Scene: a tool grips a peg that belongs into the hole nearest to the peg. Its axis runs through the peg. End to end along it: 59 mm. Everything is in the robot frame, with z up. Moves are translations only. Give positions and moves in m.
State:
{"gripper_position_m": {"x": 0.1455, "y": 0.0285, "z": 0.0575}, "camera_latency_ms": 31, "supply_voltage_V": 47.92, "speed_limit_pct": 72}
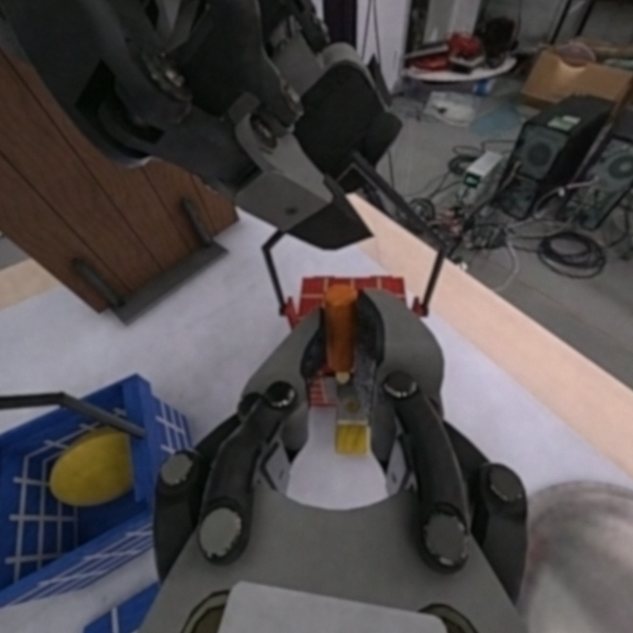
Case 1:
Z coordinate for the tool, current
0.0575 m
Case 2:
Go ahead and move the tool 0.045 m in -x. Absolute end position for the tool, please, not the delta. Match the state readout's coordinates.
{"x": 0.1005, "y": 0.0285, "z": 0.0575}
